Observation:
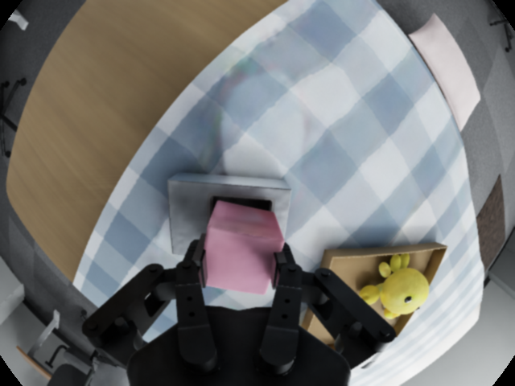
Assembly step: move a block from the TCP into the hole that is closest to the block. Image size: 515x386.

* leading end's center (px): x=240, y=231
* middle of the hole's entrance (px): x=239, y=226
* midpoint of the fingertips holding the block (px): x=239, y=248
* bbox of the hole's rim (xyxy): [210, 195, 272, 253]
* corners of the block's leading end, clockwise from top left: x=217, y=199, x=275, y=211, x=260, y=259, x=208, y=249
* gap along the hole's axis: 0.7 mm
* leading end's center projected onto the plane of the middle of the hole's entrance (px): x=240, y=231

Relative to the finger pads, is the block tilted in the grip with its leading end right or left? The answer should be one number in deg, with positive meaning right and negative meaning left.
0

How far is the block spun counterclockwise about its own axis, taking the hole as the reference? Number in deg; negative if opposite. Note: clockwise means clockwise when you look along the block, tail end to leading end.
-9

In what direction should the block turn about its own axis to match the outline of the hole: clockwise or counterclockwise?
counterclockwise

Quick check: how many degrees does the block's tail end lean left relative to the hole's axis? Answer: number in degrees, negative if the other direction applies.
-1

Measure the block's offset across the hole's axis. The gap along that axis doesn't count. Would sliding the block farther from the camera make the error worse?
Yes

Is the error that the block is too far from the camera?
Yes

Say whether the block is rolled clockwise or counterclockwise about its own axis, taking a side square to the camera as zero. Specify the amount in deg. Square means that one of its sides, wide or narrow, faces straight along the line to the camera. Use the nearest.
clockwise, 10 degrees

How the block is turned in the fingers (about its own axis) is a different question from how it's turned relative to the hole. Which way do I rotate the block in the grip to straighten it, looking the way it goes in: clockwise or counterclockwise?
counterclockwise

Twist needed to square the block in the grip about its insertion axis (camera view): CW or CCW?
CCW

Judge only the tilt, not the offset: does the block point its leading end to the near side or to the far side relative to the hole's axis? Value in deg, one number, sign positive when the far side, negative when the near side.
0
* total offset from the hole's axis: 4.8 mm
